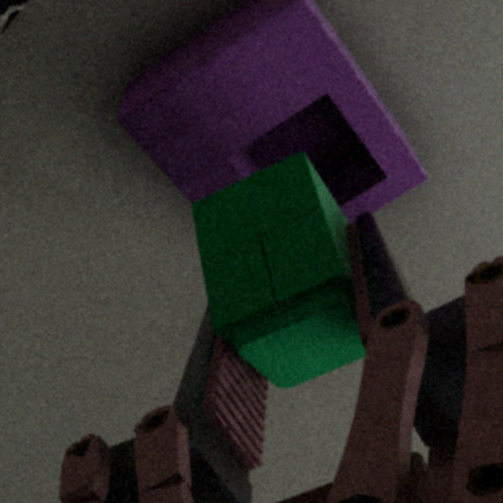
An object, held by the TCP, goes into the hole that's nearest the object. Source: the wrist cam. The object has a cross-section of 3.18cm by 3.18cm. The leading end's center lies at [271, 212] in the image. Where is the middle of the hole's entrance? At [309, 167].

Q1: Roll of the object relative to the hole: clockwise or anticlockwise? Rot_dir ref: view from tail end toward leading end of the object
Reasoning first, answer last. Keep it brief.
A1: Across its leading end, its midline runs from [219, 236] to [326, 186]
Matched to the hole, that would run from [223, 240] to [322, 182]
So it's rolled about 8° clockwise
Answer: Clockwise
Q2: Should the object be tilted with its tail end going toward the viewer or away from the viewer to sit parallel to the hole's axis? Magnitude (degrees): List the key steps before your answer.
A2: If it were straight, the object would be seen about 34° from end-on
It's seen about 49° from end-on
Its tail end leans 49 - 34 = 15° away from the viewer, so its leading end points toward the viewer
Answer: 15 deg toward
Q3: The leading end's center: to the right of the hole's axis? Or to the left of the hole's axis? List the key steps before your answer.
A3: Leading end at [271, 212], hole at [309, 167]
Gap along the axis ≈ 19.9 mm
Pushed straight in, it lands at [266, 173]
Its miss has a component of 42.6 px to the left
Scale that way ≈ 3.5 px/mm
Offset = 42.6 / 3.5 = 12.2 mm
Answer: Left
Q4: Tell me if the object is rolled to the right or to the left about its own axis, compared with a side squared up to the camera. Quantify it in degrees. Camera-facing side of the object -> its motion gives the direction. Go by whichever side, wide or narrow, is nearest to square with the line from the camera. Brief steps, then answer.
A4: Across its leading end, its midline runs from [219, 236] to [326, 186]
Square to the camera, that would run from [213, 227] to [330, 196]
So it's rolled about 15° to the left
Answer: 15 deg left
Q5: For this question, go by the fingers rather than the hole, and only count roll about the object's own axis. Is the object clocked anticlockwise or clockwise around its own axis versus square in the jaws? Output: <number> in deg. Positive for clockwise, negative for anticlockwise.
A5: +1
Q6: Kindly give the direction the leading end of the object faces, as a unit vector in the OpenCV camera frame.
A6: [-0.24, -0.69, 0.69]
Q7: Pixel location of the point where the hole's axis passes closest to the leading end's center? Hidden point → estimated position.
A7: [317, 206]
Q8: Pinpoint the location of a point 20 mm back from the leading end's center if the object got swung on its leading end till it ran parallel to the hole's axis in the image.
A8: [278, 258]
